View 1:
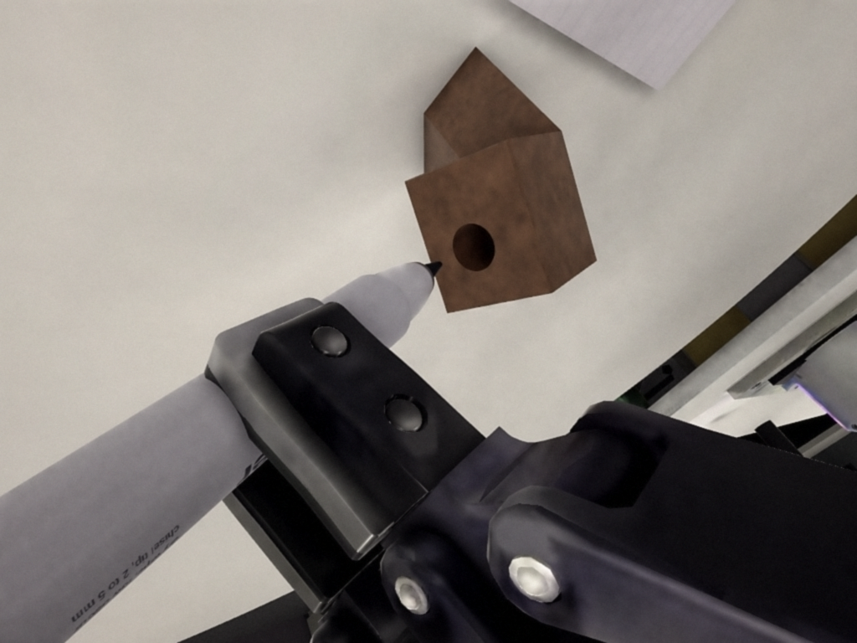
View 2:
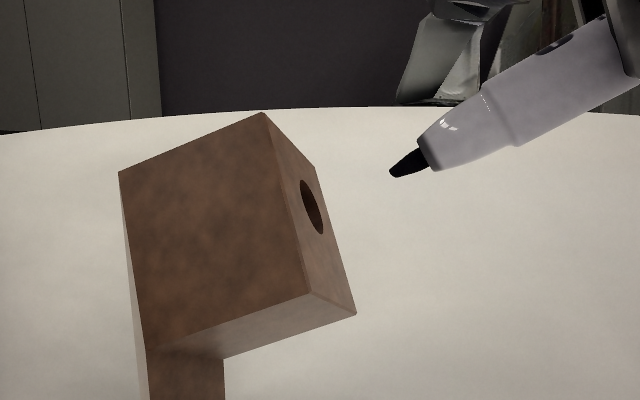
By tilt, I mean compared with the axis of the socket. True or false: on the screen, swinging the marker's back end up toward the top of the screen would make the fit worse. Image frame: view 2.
True
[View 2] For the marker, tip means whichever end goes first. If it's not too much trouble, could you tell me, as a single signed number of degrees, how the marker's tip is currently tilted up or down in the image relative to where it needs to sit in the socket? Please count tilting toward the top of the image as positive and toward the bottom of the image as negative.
-8°
